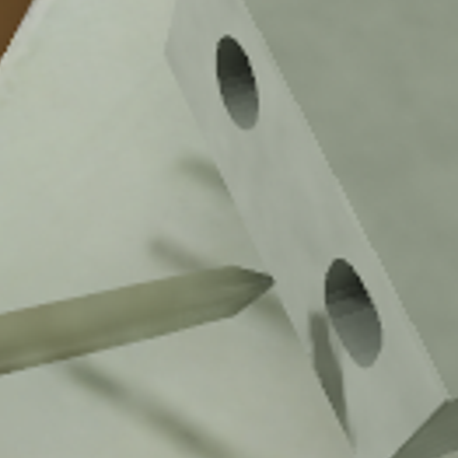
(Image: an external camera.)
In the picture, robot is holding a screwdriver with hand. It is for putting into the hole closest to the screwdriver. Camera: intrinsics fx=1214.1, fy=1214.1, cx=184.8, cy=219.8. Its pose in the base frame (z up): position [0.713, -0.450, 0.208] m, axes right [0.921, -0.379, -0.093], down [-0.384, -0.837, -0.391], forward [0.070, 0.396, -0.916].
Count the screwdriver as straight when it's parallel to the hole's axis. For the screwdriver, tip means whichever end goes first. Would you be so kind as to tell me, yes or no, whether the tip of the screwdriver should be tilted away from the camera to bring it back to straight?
No
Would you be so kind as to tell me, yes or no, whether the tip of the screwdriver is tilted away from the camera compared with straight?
Yes
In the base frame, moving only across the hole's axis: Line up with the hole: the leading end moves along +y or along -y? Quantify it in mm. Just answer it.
7.6 mm -y
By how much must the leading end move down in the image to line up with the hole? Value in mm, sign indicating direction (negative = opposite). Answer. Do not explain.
+5.7
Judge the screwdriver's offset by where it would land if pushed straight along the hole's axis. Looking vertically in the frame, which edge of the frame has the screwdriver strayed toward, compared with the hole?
The top edge
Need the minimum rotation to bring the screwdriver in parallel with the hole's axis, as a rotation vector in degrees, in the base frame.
[0, -11, 0]
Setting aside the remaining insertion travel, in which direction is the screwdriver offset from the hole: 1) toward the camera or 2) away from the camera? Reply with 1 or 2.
2
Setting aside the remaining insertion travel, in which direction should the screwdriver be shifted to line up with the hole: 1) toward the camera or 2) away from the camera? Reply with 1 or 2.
1
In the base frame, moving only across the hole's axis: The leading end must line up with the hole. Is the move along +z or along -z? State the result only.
+z
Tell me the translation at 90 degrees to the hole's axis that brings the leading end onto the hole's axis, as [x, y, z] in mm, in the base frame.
[1.3, -7.6, 4.5]
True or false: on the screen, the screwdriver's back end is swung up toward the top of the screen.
True
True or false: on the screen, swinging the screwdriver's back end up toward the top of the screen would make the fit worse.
True
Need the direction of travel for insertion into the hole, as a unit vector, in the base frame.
[0.96, 0.00, -0.27]
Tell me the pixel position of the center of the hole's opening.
(352, 313)
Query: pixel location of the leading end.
(272, 281)
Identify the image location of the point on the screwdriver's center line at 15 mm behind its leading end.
(147, 310)
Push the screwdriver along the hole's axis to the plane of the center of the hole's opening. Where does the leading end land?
(309, 269)
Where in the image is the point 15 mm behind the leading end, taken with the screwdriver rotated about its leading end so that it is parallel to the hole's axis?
(140, 322)
